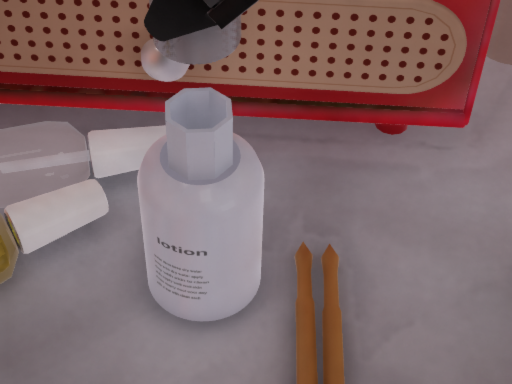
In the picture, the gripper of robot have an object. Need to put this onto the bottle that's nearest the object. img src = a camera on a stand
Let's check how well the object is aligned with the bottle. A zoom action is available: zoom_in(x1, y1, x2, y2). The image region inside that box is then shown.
zoom_in(90, 0, 300, 210)
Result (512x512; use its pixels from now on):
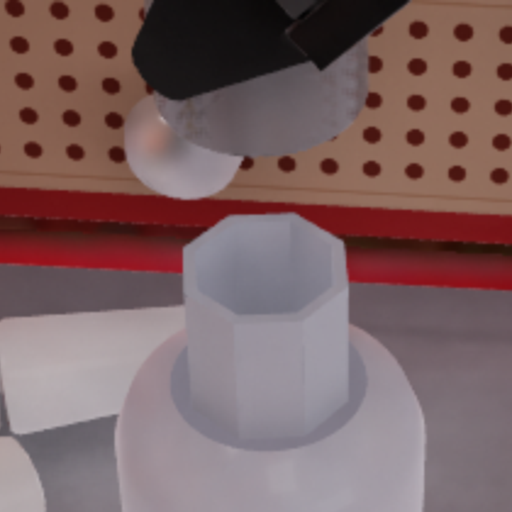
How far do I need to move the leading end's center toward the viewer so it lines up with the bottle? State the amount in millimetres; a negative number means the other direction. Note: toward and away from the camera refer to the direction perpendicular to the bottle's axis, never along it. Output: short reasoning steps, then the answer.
Leading end at [261, 93], bottle at [265, 267]
Gap along the axis ≈ 13.2 mm
Pushed straight on, it lands at [264, 182]
Its miss has a component of 84.3 px away from the viewer
Scale that way ≈ 5.53 px/mm
Offset = 84.3 / 5.53 = 15.2 mm
Final answer: +15.2
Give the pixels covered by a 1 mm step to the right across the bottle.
8.7
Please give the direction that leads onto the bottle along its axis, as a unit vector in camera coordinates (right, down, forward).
[-0.02, 0.69, 0.73]
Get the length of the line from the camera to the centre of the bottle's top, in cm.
25.7 cm
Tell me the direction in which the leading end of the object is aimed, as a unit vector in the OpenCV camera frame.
[0.00, 0.69, 0.73]
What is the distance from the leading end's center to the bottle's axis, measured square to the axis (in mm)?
15.3 mm
